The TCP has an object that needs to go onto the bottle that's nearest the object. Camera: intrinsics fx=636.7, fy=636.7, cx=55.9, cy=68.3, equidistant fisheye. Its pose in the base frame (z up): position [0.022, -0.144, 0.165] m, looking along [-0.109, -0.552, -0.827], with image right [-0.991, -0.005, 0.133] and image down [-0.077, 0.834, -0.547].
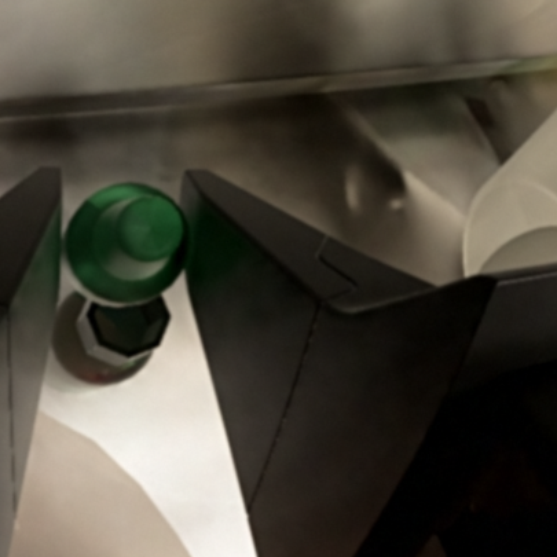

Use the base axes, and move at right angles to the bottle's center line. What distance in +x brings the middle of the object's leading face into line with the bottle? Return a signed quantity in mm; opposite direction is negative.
-3
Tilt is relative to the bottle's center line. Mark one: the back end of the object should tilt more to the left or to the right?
right
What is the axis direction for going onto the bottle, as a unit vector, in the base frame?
[0.00, 0.00, -1.00]
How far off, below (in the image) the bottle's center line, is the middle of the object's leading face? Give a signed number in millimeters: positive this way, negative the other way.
-10
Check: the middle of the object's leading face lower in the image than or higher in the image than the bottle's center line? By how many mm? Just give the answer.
higher, 10 mm
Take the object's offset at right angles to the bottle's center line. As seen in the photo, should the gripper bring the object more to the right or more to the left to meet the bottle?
It should bring it more to the right.
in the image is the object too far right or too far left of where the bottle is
too far left
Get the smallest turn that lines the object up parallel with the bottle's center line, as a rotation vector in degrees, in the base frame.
[11, -8, 0]
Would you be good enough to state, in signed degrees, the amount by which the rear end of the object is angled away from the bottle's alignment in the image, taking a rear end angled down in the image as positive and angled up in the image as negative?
+11°
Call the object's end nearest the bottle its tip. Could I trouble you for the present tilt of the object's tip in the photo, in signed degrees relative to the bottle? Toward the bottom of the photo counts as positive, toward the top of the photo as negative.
-11°
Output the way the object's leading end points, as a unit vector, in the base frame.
[-0.14, -0.19, -0.97]
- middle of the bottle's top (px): [128, 315]
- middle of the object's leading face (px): [118, 249]
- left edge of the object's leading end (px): [59, 248]
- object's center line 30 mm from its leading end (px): [138, 225]
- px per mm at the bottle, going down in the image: 5.3
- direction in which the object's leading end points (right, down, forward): [0.01, 0.38, 0.92]
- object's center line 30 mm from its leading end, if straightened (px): [167, 183]
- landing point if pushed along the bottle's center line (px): [109, 261]
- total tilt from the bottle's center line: 14°
